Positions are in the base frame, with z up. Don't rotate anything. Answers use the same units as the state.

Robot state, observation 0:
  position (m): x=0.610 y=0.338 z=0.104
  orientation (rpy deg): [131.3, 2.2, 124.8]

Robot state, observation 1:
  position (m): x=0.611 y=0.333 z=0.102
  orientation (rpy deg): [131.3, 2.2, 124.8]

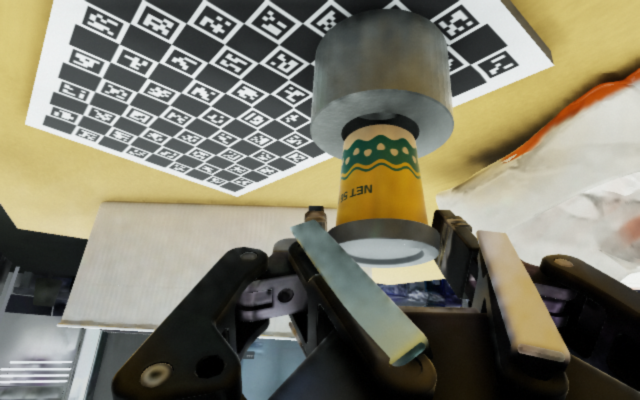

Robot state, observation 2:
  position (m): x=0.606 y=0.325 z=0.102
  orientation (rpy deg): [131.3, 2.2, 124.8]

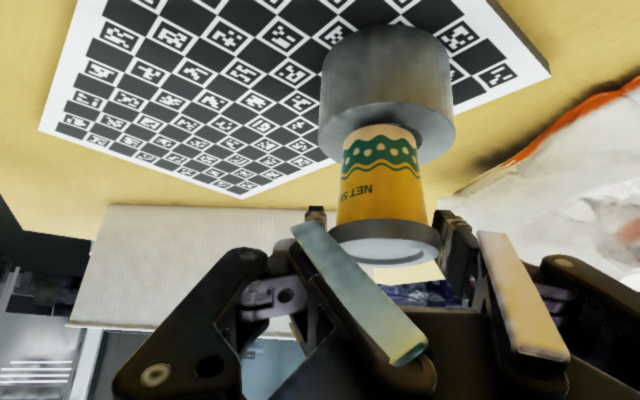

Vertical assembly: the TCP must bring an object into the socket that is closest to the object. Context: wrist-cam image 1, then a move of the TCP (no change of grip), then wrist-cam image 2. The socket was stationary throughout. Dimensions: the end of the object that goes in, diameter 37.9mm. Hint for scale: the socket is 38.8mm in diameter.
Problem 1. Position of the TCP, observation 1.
x=0.611 y=0.333 z=0.102
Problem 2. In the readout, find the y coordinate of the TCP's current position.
0.325 m
